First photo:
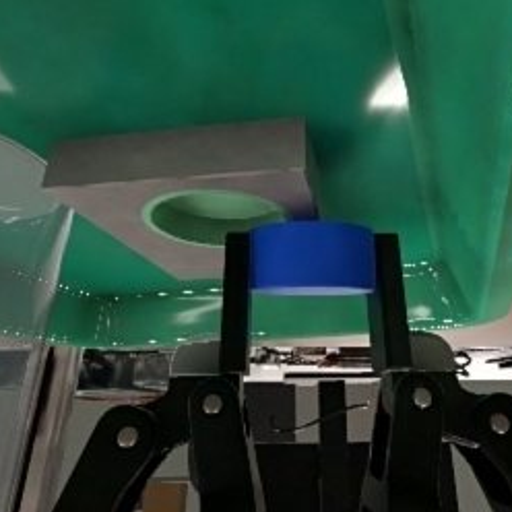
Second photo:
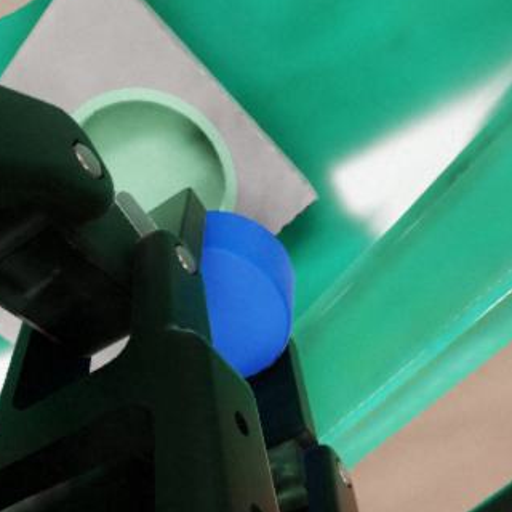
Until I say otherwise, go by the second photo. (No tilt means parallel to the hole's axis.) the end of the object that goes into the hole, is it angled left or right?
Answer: right
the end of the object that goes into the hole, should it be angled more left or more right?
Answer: left
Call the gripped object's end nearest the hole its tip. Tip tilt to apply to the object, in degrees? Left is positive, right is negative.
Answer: +7.1°
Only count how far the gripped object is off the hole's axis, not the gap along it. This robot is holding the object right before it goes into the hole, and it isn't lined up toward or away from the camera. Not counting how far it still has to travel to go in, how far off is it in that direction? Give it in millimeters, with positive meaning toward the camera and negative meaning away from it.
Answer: -16.4 mm
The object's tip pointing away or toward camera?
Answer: toward
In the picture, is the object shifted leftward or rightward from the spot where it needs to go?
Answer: It's shifted rightward.
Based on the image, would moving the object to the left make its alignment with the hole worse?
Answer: No
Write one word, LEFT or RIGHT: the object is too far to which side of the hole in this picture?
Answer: RIGHT
